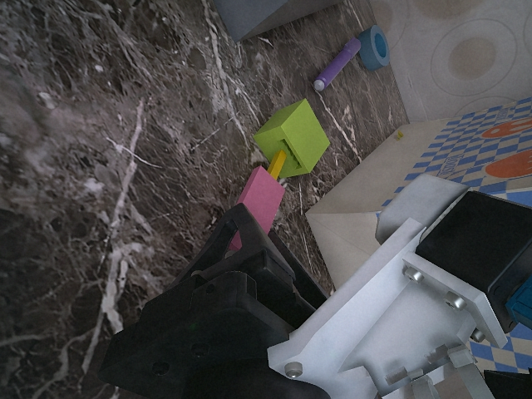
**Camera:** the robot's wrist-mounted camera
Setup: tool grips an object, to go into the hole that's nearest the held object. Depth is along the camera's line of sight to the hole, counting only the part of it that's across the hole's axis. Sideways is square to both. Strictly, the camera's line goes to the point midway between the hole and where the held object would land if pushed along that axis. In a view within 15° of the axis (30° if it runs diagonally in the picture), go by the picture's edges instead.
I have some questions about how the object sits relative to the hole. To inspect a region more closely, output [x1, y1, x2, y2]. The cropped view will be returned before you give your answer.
[190, 100, 320, 230]
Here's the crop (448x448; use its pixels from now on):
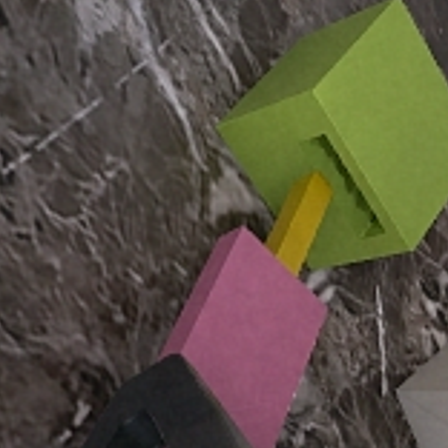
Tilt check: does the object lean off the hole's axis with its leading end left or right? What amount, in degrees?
left, 11°
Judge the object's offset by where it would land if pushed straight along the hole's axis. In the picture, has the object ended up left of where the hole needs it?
Yes
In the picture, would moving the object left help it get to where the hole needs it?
No
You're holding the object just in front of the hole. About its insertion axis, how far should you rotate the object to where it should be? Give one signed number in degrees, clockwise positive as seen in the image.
+6°
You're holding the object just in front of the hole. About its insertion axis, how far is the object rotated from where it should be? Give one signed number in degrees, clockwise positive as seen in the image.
-6°
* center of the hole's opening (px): [342, 188]
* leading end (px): [317, 179]
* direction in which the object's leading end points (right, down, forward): [0.32, -0.75, 0.57]
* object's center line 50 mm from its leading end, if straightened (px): [203, 317]
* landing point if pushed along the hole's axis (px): [319, 175]
